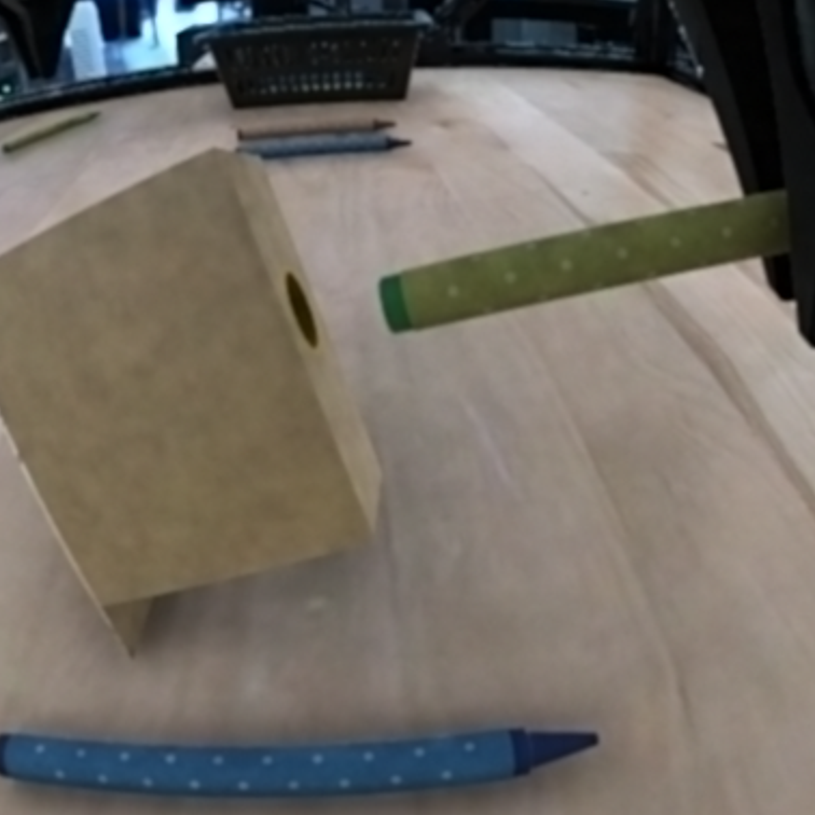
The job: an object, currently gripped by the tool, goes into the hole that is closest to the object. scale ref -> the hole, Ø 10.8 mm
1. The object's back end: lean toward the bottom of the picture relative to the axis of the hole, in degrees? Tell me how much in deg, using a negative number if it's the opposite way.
5
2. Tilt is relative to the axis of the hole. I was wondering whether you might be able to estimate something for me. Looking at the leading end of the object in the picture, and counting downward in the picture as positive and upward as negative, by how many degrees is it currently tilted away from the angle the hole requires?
-5°
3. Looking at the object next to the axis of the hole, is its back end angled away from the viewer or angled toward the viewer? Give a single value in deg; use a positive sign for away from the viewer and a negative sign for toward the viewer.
-3
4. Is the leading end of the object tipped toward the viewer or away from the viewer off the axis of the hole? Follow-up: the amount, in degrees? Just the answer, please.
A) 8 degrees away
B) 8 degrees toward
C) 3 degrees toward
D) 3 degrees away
D
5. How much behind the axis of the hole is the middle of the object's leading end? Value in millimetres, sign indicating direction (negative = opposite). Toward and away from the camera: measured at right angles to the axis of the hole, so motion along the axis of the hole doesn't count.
-1.1
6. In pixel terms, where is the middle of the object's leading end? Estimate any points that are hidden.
[385, 306]
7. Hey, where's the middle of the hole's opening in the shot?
[302, 310]
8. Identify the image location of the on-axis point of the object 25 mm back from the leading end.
[578, 262]
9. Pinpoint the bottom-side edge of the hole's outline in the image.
[316, 348]
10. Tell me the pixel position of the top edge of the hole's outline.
[288, 271]
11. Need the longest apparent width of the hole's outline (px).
82 px
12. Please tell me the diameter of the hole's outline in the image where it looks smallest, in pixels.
18 px
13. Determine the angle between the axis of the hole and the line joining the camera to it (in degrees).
77 degrees
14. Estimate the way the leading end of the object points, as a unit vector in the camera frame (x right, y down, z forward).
[-0.95, 0.21, 0.24]
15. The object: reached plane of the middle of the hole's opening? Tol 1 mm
no
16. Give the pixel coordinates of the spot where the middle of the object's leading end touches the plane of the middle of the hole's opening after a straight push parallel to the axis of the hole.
[308, 333]
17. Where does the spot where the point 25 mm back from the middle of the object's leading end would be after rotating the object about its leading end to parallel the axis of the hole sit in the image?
[571, 244]
